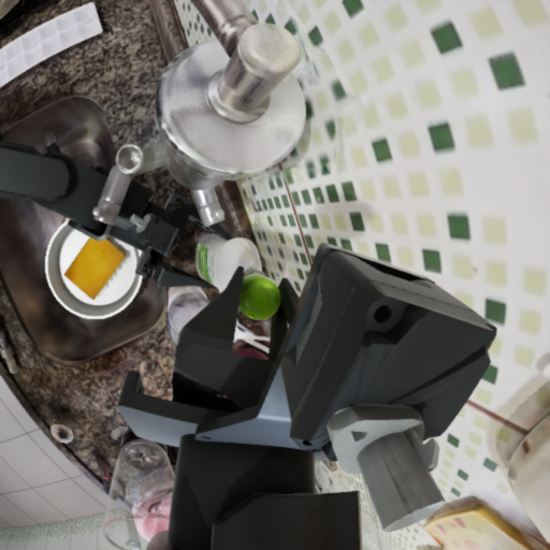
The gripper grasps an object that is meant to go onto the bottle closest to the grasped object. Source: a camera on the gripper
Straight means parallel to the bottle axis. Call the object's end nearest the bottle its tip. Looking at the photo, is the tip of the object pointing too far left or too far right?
It's pointing too far right.

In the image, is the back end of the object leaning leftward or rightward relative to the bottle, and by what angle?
Leftward, 11.8°

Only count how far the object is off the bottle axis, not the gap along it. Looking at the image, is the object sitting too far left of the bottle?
Yes

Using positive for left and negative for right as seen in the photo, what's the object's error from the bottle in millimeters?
+17 mm

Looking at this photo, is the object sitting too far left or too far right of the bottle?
It's sitting too far left.

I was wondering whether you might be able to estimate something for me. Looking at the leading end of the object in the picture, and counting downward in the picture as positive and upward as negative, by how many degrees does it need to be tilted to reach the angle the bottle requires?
-6.4°

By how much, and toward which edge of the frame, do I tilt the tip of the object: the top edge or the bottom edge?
6.4° toward the top edge

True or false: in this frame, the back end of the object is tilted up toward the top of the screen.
True

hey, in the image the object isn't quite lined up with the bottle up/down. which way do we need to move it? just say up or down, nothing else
down

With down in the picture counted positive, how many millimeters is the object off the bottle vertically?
-3 mm

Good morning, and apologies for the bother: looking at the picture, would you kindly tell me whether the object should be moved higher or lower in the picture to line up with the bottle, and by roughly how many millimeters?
Lower, by 3 mm
